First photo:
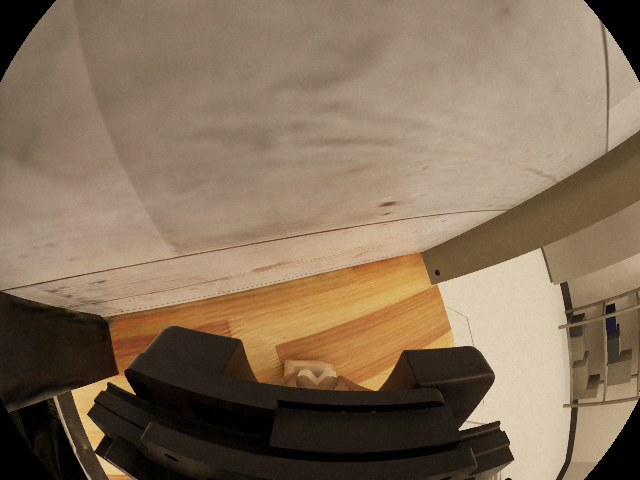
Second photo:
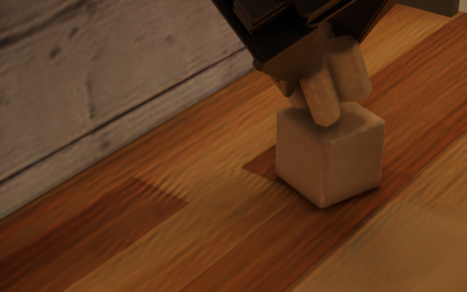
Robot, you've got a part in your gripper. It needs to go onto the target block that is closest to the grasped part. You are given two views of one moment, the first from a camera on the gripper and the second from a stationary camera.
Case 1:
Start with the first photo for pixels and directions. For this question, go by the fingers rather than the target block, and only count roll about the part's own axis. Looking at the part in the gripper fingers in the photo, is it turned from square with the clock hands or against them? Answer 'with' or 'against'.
against

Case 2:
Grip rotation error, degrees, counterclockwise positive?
+3°

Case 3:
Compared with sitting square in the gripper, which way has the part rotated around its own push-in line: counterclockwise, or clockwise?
It has rotated counterclockwise, by 3 degrees.

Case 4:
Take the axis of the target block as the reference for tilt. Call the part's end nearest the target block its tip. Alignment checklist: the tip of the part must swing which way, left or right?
left
